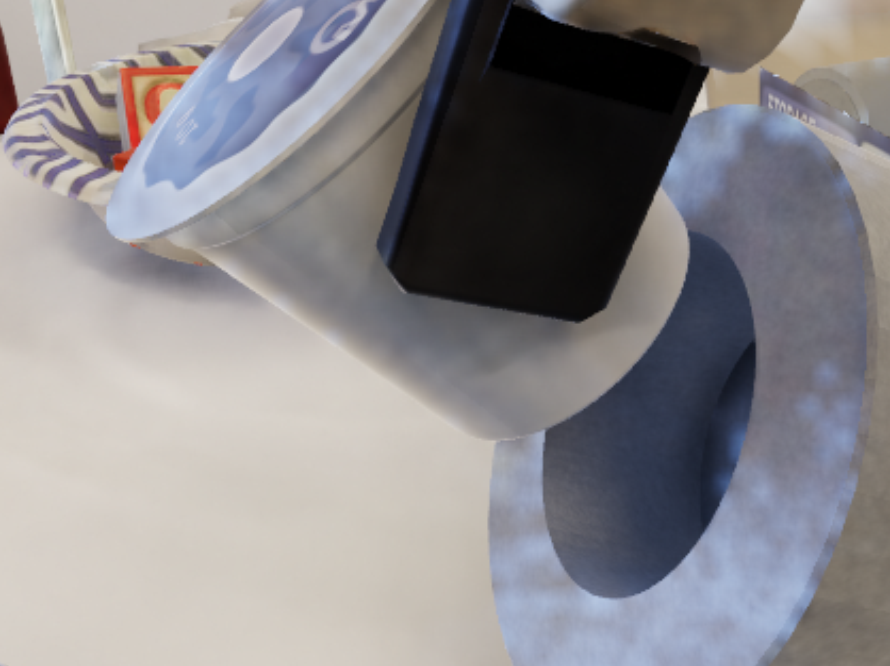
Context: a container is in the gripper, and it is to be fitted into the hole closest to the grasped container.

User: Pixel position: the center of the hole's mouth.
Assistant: (634,407)
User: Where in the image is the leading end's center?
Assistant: (559,313)
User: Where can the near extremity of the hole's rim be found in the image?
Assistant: (743,446)
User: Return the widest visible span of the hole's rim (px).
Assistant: 378
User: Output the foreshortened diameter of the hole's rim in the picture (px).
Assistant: 196
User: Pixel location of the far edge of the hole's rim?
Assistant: (555,379)
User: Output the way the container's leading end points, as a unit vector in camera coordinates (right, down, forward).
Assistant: [0.59, 0.61, 0.53]
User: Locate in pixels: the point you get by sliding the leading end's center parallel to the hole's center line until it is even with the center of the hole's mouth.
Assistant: (655,343)
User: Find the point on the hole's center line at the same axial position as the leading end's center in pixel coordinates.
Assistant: (537,380)
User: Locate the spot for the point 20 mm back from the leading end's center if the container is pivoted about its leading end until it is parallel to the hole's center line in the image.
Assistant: (407,265)
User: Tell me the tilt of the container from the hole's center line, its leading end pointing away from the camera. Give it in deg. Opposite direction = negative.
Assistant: +12
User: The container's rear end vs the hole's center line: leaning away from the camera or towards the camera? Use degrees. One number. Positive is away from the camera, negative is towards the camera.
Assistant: -12
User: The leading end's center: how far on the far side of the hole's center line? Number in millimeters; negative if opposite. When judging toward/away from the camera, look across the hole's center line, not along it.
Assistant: -0.5
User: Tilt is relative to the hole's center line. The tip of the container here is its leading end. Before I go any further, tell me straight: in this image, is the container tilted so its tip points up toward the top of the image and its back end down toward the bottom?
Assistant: No
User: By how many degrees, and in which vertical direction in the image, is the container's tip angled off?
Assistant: 23° down
